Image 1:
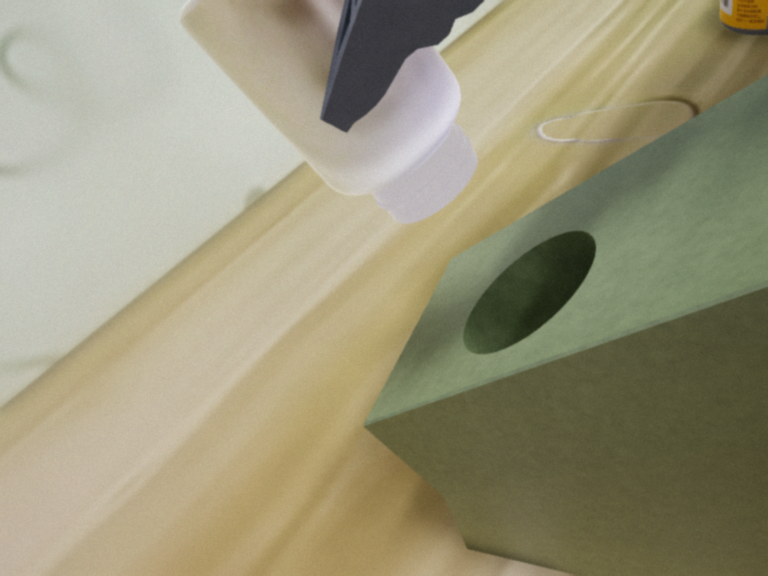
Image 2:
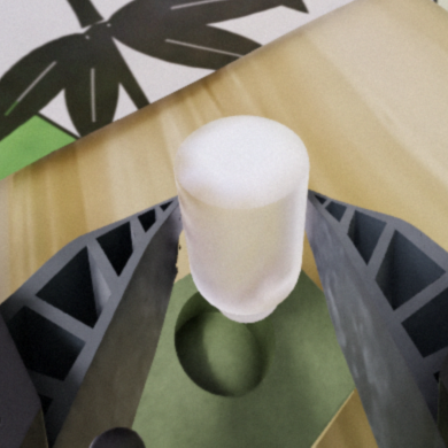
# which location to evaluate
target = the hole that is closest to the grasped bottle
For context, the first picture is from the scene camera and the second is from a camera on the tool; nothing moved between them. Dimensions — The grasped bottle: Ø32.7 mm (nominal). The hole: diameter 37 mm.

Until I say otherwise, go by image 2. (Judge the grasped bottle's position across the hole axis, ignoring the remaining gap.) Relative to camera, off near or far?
Near
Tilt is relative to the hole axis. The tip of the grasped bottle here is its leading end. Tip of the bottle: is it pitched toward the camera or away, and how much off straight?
Away, 7.0°
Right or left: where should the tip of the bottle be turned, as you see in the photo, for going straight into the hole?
left
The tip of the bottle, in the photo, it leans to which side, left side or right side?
right
